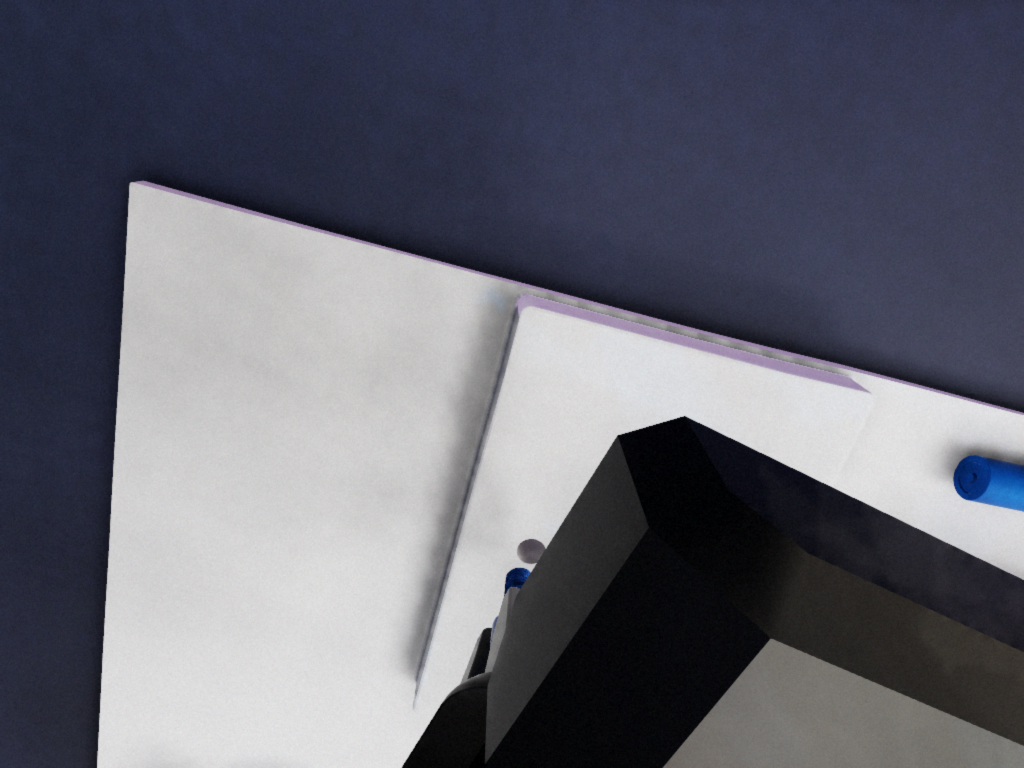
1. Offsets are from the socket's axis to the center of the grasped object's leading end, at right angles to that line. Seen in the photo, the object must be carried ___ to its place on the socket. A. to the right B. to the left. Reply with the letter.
A

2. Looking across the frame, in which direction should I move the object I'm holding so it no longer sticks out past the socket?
To the right.

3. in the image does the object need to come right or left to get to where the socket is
right

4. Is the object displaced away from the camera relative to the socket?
No

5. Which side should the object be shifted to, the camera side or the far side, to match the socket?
The far side, 0.8 mm.
